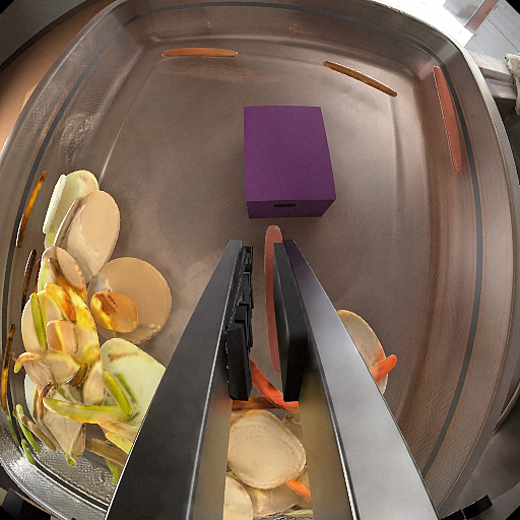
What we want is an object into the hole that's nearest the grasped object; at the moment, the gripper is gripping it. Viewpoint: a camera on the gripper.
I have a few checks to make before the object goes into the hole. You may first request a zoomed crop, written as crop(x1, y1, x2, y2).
crop(200, 160, 310, 270)
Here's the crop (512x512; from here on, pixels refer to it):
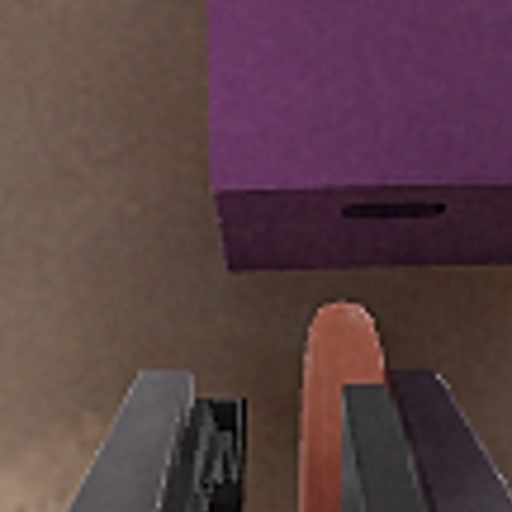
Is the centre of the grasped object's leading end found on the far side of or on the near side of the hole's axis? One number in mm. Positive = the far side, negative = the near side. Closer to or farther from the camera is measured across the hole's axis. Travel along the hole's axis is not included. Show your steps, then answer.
Leading end at (340, 302), hole at (392, 210)
Gap along the axis ≈ 7.9 mm
Pushed straight in, it lands at (335, 208)
Its miss has a component of 5.4 px to the near side
Scale that way ≈ 4.01 px/mm
Offset = 5.4 / 4.01 = 1.3 mm
Answer: -1.3
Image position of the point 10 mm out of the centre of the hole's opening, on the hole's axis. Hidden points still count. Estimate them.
(400, 329)
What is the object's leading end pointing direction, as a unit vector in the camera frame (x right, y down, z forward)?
[-0.05, -0.99, 0.09]
